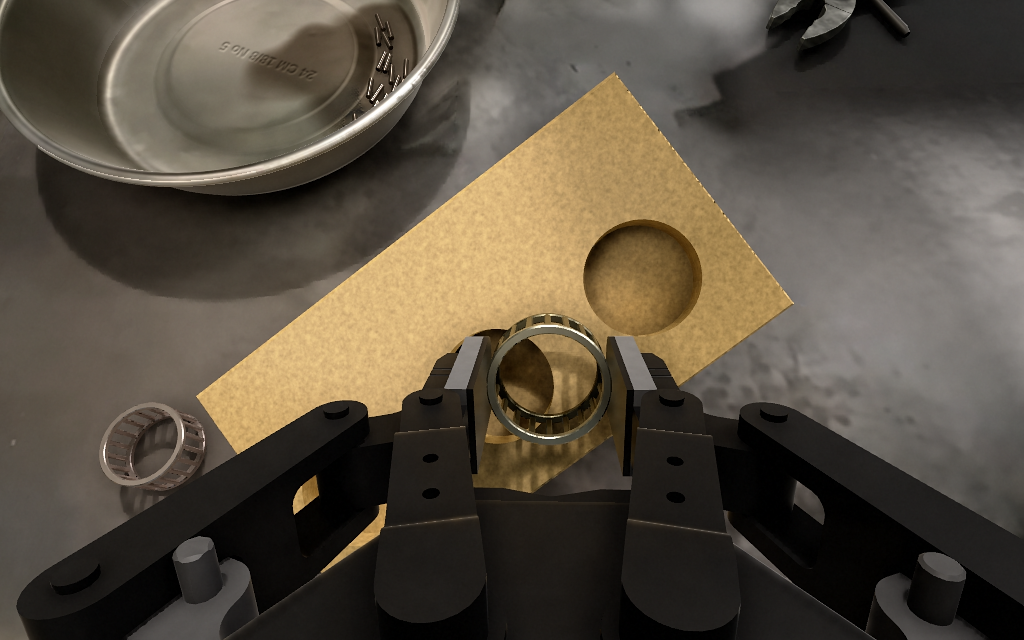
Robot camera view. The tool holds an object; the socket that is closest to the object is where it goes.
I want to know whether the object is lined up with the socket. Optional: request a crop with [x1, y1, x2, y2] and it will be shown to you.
[340, 170, 740, 570]
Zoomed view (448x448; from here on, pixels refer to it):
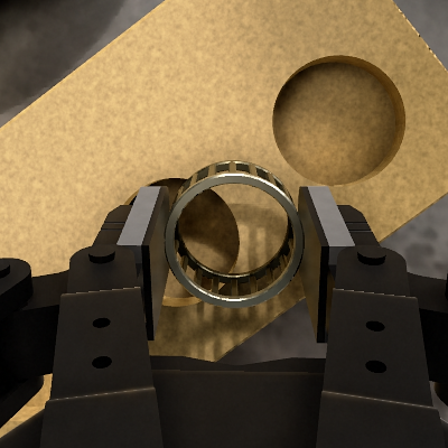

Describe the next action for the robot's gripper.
Tilt the object's rear end 11° up in the image, pivoting on its leading end. Move the object 0.0159 m left and 0.0060 m down in the image. Then guide it straight in.

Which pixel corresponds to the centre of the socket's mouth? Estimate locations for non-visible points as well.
(175, 242)

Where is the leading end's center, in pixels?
(233, 221)

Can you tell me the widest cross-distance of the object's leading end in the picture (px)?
126 px

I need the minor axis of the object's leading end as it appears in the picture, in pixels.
121 px

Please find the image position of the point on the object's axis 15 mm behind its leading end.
(233, 239)

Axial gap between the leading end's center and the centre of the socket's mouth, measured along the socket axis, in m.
Hard to tell when looking along the axis: about 0.0000 to 0.0130 m. A side view would settle it.

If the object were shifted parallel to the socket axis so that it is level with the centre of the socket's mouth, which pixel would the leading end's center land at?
(233, 220)

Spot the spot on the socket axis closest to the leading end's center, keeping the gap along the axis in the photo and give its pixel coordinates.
(173, 244)
